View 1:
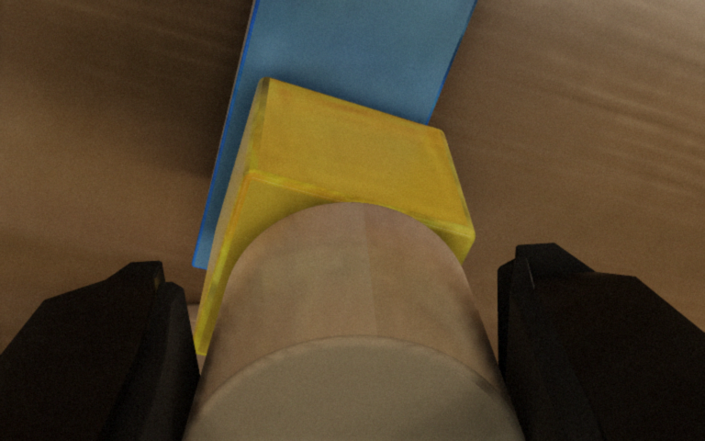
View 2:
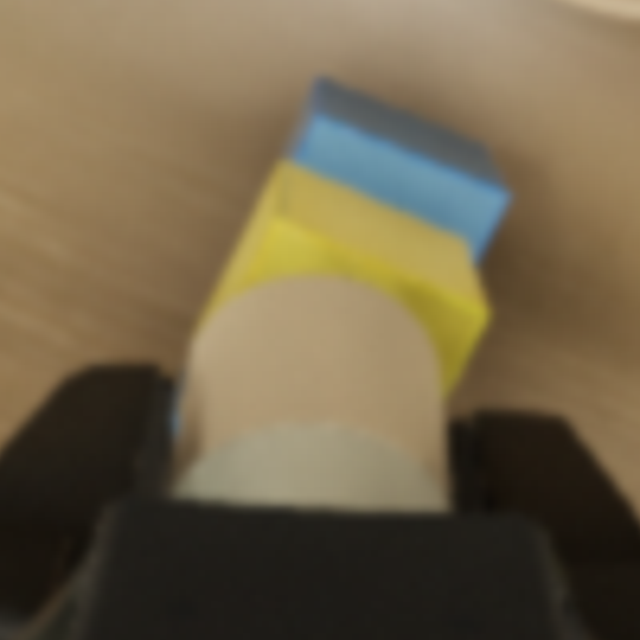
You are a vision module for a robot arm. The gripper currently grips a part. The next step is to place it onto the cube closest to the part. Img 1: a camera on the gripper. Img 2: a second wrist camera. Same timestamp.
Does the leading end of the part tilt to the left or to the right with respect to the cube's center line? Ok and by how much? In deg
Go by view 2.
0°
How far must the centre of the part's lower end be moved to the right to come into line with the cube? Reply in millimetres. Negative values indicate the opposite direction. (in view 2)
2
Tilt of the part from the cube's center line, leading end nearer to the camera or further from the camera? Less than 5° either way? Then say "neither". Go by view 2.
nearer
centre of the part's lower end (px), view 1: (347, 315)
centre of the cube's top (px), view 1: (327, 297)
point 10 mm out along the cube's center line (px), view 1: (329, 352)
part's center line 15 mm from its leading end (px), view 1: (350, 388)
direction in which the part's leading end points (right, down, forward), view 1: [-0.03, -0.37, 0.93]
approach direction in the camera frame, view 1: [-0.04, -0.54, 0.84]
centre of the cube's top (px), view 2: (332, 368)
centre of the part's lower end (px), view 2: (312, 379)
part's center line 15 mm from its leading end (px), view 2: (309, 454)
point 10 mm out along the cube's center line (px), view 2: (332, 401)
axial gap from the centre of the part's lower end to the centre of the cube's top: 4 mm
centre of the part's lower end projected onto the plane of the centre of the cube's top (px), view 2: (313, 367)
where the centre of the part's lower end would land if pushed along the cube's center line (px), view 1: (346, 296)
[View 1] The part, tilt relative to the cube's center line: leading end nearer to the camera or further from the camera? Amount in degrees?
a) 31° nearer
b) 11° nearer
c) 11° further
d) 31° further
c
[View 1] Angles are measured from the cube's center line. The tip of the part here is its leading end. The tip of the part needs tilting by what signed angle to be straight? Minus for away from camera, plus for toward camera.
+11°
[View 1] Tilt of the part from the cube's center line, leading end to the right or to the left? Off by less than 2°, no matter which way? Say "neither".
neither
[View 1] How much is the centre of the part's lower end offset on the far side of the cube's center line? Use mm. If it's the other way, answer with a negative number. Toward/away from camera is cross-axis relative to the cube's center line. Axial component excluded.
0
